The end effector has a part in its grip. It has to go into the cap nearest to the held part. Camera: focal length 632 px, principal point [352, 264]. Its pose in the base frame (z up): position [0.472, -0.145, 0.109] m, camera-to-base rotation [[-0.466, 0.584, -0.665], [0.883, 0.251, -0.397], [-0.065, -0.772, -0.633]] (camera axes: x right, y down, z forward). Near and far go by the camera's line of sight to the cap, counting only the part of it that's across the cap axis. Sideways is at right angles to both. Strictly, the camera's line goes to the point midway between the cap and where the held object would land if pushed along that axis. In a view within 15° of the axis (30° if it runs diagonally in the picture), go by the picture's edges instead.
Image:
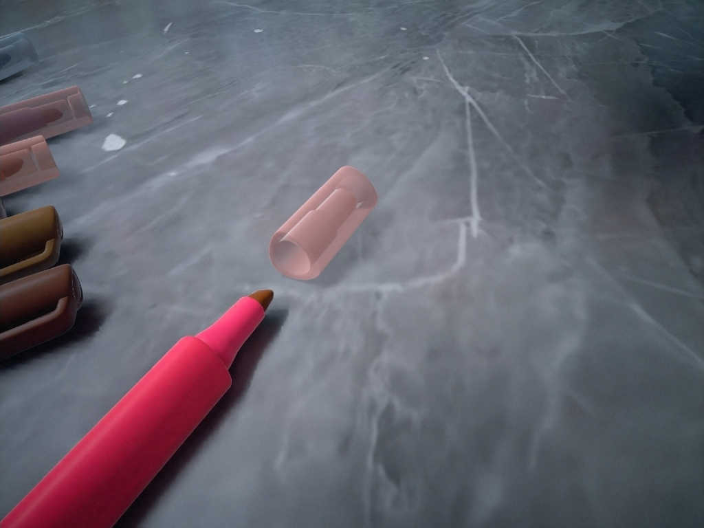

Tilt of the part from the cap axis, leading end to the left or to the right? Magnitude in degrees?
1 degree right

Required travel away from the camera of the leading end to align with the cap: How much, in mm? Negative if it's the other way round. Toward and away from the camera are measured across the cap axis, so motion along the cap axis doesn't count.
-2

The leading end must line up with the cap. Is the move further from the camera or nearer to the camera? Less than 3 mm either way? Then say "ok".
ok

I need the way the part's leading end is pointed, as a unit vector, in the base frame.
[-1.00, 0.00, 0.00]

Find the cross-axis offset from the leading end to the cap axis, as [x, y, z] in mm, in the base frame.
[0.0, -0.1, 2.1]

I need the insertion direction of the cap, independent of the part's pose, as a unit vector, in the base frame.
[-1.00, 0.00, 0.01]

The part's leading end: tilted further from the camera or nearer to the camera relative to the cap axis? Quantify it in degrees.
0 degrees

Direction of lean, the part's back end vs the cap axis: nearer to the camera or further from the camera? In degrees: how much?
0 degrees
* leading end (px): [270, 290]
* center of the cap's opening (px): [291, 258]
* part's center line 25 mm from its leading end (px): [208, 358]
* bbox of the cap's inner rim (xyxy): [274, 241, 309, 274]
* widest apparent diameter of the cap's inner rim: 41 px
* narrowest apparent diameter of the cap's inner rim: 25 px
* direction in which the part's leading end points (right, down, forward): [0.47, -0.58, 0.66]
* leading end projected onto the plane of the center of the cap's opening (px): [293, 264]
